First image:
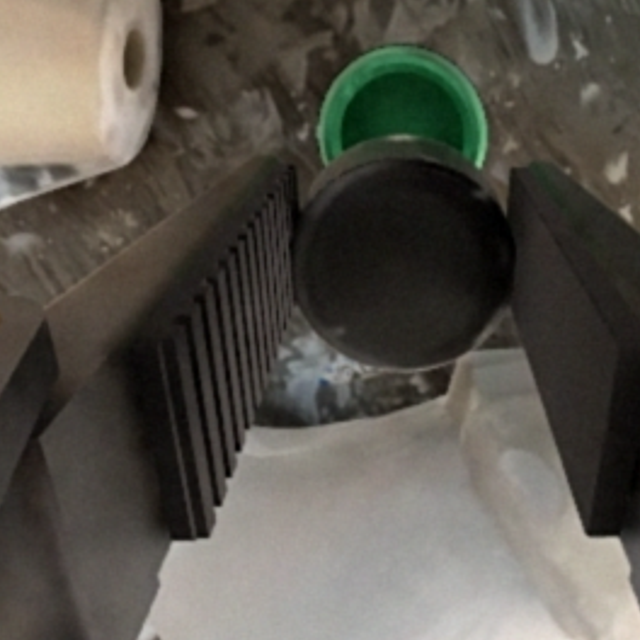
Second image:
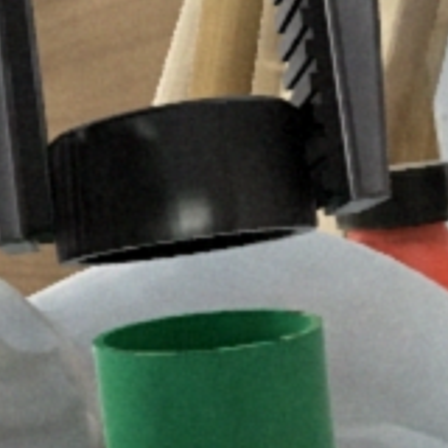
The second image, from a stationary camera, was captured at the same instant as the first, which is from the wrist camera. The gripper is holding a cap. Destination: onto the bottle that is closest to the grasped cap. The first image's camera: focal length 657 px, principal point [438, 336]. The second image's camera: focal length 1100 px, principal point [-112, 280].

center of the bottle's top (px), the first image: [401, 139]
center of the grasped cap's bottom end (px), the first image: [402, 238]
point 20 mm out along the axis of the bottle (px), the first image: [400, 140]
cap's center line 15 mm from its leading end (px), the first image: [404, 270]
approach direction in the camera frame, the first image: [-0.05, -0.30, 0.95]
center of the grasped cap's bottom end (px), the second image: [184, 248]
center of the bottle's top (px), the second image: [204, 330]
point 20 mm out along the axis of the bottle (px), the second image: [186, 172]
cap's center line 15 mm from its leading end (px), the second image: [169, 143]
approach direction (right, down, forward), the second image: [0.14, 0.98, 0.10]
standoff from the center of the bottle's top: 8.9 mm
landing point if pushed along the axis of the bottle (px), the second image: [191, 310]
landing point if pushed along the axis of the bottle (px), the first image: [403, 231]

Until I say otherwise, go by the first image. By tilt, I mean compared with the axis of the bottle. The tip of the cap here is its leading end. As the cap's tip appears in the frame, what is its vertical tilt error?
Tip tilted up

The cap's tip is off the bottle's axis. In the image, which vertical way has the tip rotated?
Up

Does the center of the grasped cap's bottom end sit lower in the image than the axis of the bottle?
yes

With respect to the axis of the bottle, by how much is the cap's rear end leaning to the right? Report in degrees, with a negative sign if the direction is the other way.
1

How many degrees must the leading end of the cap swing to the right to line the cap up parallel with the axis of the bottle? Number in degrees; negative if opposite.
1

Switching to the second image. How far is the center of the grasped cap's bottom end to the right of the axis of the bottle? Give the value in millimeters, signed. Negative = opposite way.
-1.3

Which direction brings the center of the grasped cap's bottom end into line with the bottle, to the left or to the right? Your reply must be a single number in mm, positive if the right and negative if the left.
1.3
